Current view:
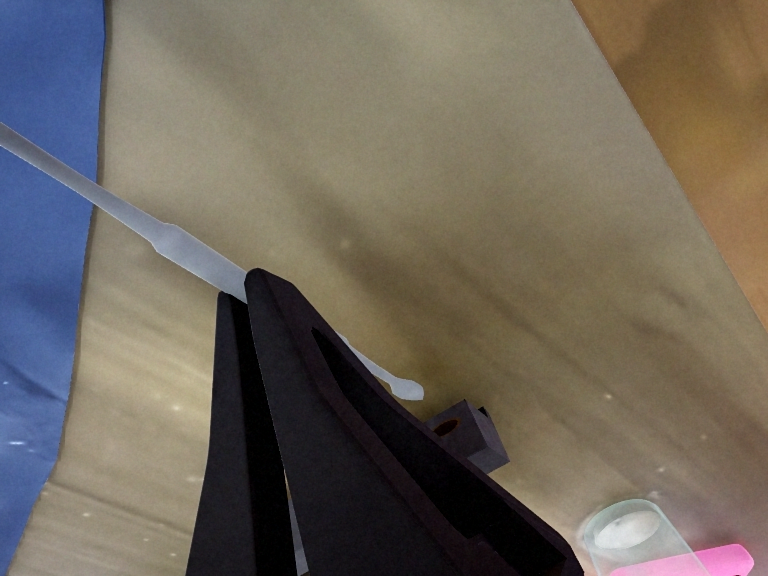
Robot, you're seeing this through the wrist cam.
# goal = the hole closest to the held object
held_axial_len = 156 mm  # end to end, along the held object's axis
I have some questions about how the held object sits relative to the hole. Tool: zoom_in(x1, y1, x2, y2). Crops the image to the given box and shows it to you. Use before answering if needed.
zoom_in(380, 350, 490, 460)
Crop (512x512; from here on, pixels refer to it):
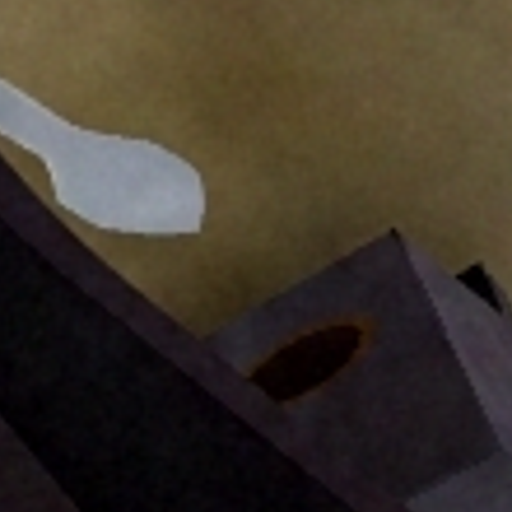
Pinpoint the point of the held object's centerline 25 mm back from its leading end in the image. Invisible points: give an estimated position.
x=27, y=121
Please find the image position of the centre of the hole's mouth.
x=300, y=366
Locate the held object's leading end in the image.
x=196, y=229
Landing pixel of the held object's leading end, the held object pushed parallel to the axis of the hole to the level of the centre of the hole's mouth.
x=240, y=260
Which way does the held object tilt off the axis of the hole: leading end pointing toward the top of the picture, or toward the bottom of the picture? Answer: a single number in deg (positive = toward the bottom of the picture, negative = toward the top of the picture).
-1
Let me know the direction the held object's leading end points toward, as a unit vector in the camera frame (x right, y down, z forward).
[0.45, 0.41, 0.80]
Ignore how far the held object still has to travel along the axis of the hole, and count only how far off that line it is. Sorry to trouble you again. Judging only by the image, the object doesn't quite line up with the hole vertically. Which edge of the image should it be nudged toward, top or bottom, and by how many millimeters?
Bottom, 8 mm
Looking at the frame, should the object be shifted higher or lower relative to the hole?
Lower
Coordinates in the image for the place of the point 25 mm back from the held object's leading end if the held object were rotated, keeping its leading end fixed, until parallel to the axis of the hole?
x=29, y=114
